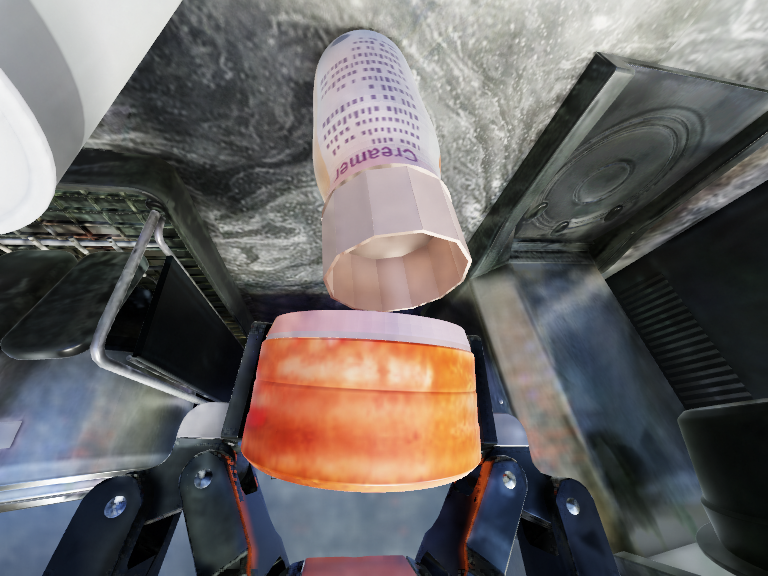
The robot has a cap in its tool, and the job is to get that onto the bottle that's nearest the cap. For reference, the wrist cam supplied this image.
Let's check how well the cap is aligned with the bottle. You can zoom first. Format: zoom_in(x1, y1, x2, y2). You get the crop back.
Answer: zoom_in(150, 110, 590, 550)
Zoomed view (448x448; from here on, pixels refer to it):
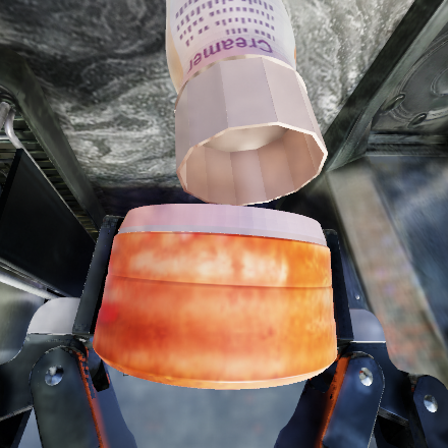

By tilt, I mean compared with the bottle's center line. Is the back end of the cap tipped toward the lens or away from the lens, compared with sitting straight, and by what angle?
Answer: Away from the lens, 12.8°

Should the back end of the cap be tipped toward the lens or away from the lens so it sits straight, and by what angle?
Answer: Toward the lens, 12.8°

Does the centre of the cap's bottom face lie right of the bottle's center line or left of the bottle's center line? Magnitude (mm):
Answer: Left, 13.6 mm

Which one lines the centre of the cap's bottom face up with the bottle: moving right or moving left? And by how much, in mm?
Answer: Right, 13.6 mm

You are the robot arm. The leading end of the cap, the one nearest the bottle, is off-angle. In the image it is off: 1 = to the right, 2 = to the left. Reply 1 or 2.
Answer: 1

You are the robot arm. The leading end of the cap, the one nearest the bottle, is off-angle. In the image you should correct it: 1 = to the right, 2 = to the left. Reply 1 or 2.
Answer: 2

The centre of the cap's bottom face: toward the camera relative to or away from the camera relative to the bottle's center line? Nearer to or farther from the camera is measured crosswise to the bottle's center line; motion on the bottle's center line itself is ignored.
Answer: Toward

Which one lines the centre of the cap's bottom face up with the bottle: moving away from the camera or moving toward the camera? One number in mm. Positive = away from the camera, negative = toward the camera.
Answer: 10.9
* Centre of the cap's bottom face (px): (224, 223)
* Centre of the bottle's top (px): (252, 173)
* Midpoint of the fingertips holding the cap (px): (223, 214)
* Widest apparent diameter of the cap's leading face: 195 px
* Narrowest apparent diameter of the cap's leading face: 29 px
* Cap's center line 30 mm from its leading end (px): (218, 315)
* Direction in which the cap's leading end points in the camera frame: [0.05, -0.96, 0.29]
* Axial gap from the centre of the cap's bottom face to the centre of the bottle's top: 25.8 mm
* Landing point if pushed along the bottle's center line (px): (218, 163)
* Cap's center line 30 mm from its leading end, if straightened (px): (234, 315)
